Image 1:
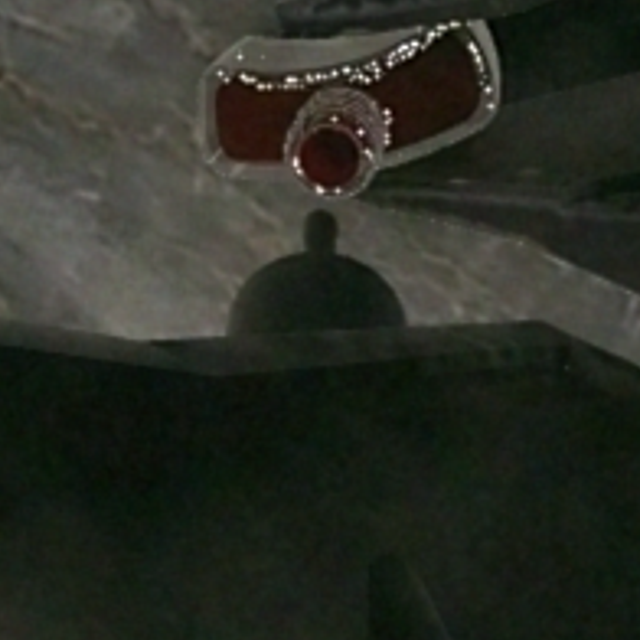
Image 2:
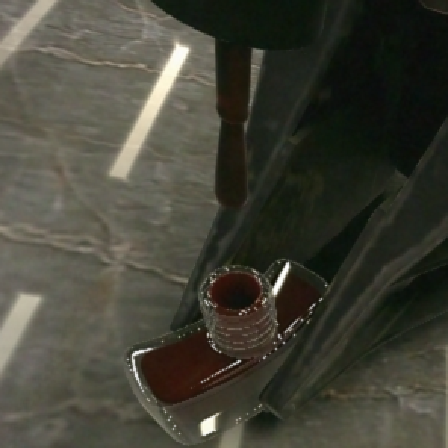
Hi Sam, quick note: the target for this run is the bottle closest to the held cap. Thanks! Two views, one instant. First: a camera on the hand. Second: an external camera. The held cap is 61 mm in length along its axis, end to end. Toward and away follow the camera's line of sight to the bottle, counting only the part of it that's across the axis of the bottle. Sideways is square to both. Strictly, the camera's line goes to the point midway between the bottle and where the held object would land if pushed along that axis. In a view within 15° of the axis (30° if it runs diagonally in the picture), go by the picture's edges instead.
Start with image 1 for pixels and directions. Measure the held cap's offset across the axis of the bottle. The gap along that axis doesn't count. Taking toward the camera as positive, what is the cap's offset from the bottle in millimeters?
1 mm
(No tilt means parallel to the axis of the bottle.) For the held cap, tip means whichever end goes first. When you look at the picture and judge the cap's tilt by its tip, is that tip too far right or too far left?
The tip is too far left.
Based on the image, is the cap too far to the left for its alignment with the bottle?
No
